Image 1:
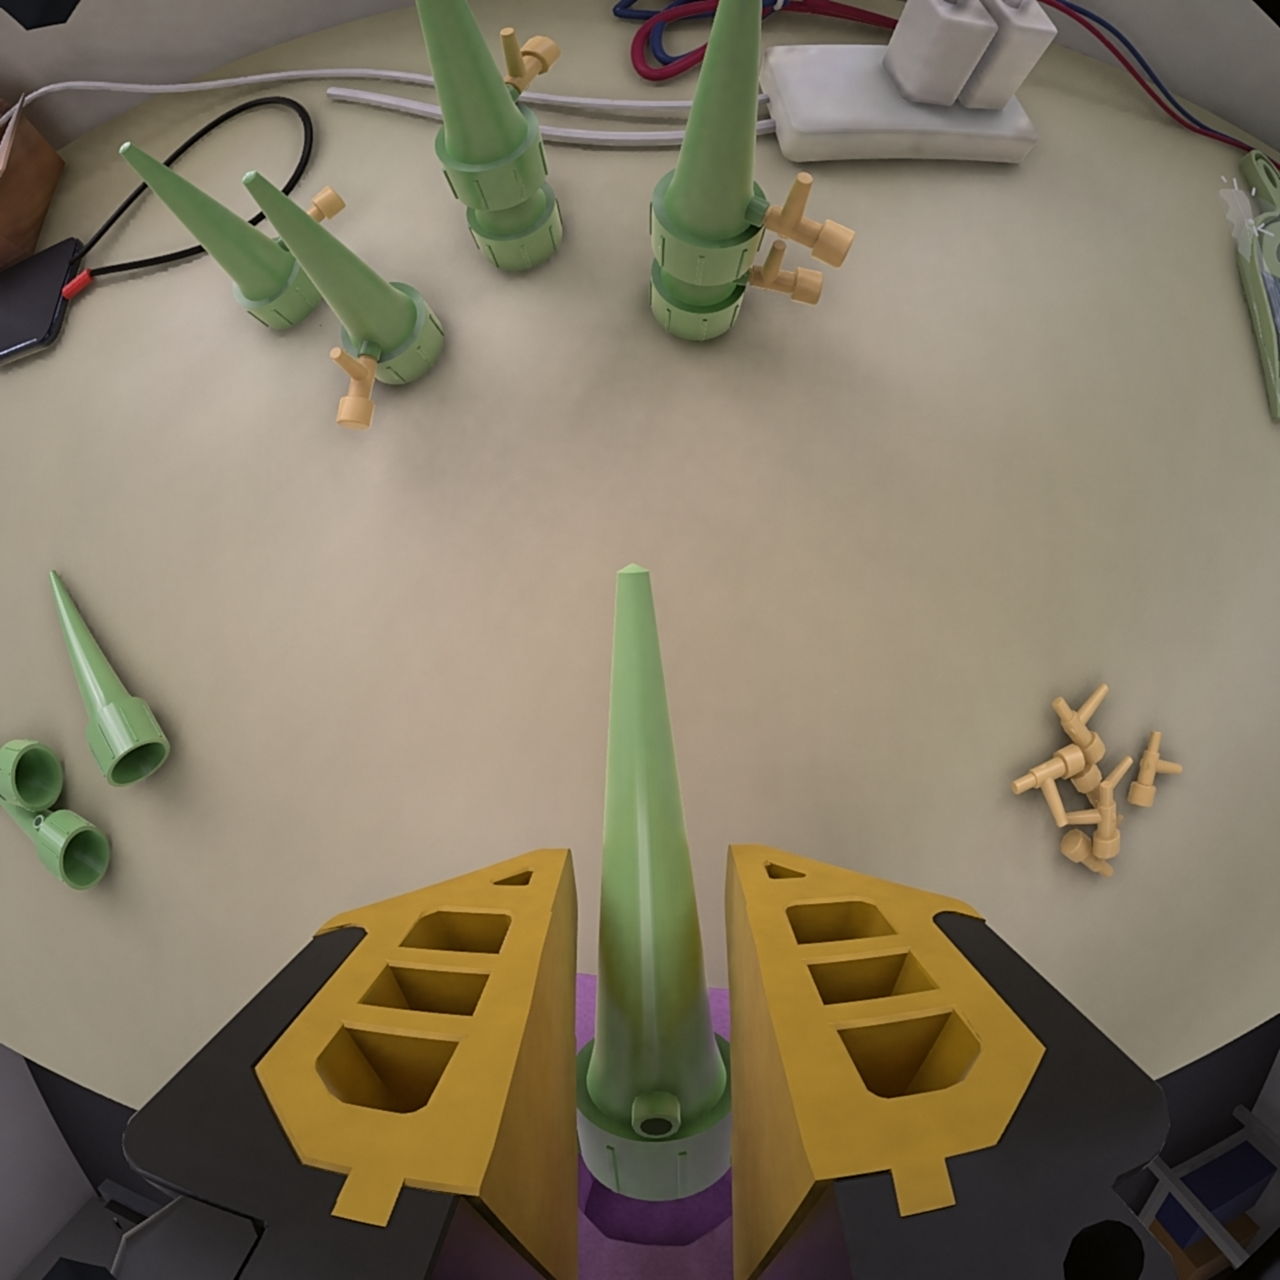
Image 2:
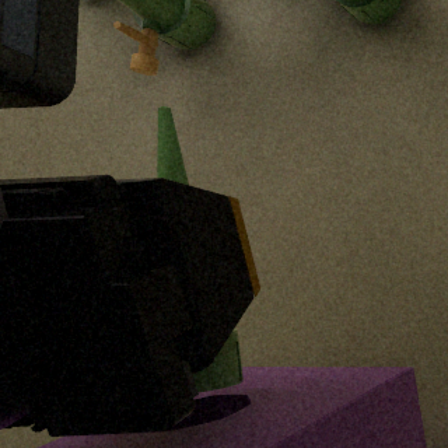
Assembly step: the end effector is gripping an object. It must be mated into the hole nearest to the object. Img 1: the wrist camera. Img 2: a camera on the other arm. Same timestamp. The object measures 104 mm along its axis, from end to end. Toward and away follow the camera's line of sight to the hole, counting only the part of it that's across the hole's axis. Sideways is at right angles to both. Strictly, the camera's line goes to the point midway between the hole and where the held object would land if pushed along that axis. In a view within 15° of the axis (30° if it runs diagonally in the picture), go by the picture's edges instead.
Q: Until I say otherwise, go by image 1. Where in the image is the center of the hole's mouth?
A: (658, 1167)
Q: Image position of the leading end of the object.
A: (659, 1138)
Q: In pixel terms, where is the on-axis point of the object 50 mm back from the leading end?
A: (651, 944)
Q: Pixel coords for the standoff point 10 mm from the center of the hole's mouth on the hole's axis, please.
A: (657, 1147)
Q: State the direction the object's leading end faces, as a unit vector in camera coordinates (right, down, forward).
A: [0.04, 0.98, 0.19]
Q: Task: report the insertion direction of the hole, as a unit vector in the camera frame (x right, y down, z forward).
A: [0.05, 0.94, 0.33]
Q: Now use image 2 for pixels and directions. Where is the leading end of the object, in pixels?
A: (196, 387)
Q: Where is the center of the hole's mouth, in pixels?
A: (195, 411)
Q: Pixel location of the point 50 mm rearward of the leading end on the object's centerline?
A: (181, 253)
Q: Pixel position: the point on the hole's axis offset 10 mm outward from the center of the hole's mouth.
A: (190, 386)
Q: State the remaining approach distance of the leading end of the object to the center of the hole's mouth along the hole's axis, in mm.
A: 9 mm
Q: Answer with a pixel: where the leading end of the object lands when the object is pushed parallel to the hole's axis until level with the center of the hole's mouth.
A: (201, 408)
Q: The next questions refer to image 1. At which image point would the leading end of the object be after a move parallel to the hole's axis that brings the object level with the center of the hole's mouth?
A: (660, 1155)
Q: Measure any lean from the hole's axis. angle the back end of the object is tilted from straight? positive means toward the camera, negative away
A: -8.2°
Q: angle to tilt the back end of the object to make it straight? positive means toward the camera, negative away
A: +8.2°
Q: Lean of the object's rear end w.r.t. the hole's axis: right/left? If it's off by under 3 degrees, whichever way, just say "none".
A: none
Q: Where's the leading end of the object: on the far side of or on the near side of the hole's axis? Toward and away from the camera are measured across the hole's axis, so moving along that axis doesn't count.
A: far side
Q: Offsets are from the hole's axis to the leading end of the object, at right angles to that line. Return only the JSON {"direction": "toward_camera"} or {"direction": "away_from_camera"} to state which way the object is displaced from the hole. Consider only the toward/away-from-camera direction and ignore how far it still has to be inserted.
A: {"direction": "away_from_camera"}
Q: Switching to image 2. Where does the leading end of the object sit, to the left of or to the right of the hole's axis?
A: right
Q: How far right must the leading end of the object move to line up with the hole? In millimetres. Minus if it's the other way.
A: -2
